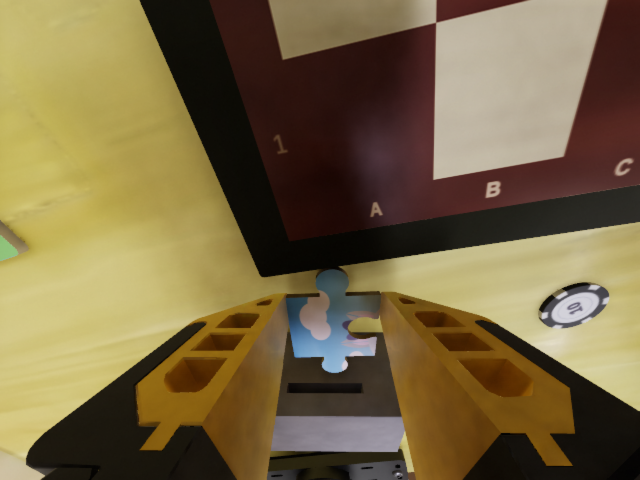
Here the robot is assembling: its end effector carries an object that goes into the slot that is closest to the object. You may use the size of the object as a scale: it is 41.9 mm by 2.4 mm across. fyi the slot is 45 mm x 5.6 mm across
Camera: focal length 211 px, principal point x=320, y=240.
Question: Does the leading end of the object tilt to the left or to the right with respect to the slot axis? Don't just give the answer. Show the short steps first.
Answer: Leading end at x=334, y=370
50 mm back along its center line: x=332, y=304
If it were straight, that would be at x=336, y=303
The difference has a component of 4.1 px to the left
At about 2.22 px/mm, that's 4.1 / 2.22 = 1.8 mm
Its rear end leans asin(1.8 / 50) = 2° that way, so its leading end points to the right
Answer: Right
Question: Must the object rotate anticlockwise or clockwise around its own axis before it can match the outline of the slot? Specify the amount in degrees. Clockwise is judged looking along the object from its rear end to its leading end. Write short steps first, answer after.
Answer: Across its leading end, its midline runs from x=327, y=370 to x=342, y=370
Matched to the slot, that would run from x=327, y=370 to x=342, y=370
So it's rolled about 0°
Answer: 0 degrees
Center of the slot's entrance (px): x=325, y=388
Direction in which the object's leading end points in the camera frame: [0.05, 0.88, 0.46]
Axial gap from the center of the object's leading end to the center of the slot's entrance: 16.5 mm
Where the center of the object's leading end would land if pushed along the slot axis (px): x=334, y=387
